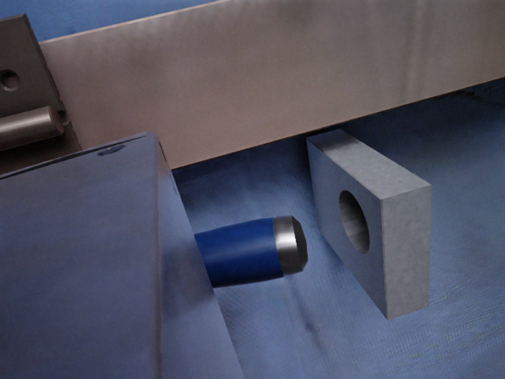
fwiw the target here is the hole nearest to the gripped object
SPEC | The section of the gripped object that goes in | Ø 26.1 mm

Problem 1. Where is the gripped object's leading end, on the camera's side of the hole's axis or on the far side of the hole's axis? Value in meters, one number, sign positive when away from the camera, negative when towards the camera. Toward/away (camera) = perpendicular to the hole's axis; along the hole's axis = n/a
-0.015
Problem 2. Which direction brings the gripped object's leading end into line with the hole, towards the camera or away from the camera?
Away
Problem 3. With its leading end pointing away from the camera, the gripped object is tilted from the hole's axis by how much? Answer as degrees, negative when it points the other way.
-13
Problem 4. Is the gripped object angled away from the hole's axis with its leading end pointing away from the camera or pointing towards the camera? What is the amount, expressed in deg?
13 deg towards
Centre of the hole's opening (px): (353, 221)
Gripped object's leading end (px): (306, 241)
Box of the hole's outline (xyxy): [339, 190, 369, 254]
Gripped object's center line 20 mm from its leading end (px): (260, 249)
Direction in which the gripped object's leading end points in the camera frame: [0.97, -0.20, -0.12]
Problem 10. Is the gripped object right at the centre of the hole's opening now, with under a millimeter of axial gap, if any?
No
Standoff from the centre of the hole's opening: 0.028 m
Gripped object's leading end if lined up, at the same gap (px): (298, 238)
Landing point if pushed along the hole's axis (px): (365, 223)
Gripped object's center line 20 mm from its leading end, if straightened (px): (261, 254)
